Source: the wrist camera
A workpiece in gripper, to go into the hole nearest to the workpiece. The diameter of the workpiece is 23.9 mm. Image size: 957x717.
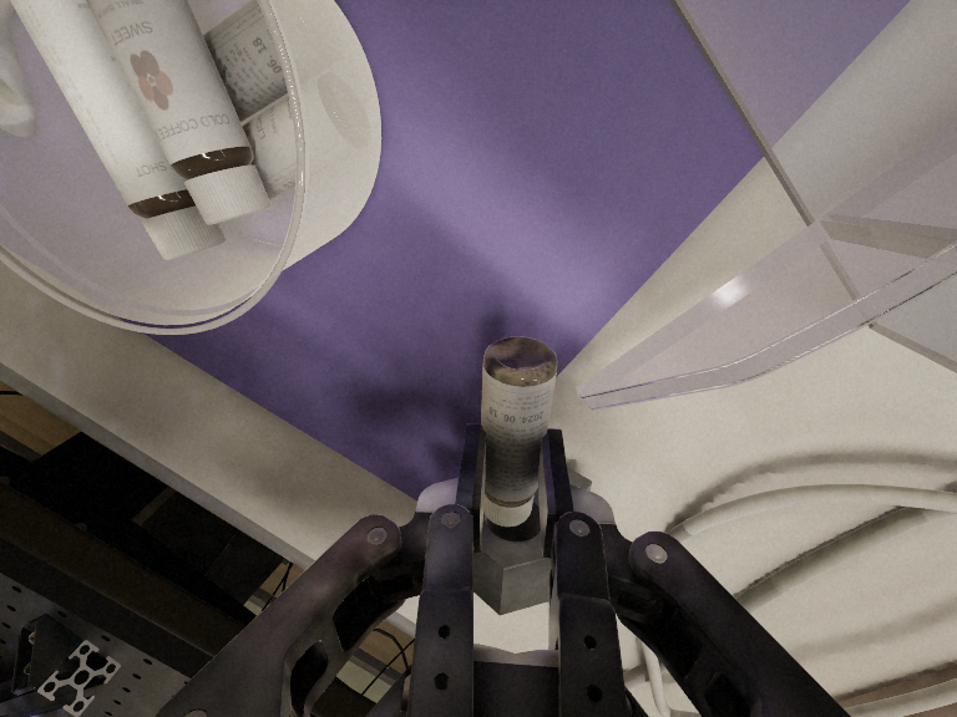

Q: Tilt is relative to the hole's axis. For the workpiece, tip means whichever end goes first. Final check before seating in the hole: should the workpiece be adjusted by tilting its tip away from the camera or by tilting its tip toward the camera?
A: It should be adjusted by tilting its tip 7.1° toward the camera.
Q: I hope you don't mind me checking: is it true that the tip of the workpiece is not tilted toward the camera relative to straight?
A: Yes
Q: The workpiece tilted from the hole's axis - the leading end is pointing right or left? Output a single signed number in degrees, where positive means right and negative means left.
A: -0.5
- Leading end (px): [506, 505]
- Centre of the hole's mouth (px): [514, 516]
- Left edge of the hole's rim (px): [484, 513]
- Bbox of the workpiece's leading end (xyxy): [481, 485, 531, 528]
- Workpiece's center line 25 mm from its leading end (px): [510, 465]
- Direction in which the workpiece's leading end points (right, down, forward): [-0.02, 0.82, 0.58]
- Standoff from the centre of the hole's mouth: 3.8 mm
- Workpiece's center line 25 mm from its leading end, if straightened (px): [510, 459]
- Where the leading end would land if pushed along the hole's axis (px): [506, 512]
